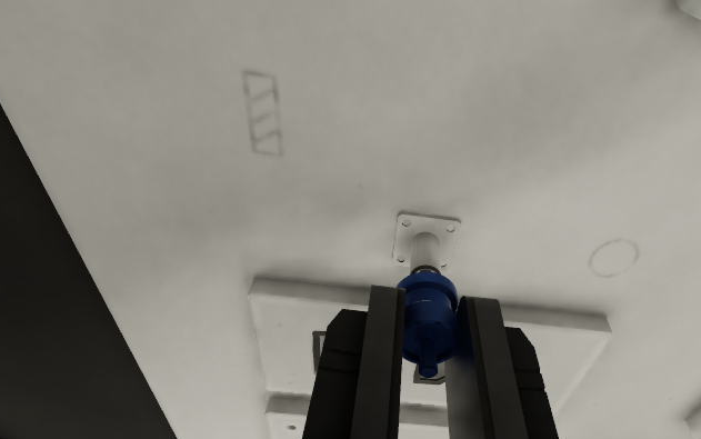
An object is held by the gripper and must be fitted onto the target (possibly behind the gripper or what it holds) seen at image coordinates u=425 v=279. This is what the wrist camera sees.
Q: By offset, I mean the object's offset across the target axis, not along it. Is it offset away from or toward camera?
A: Toward
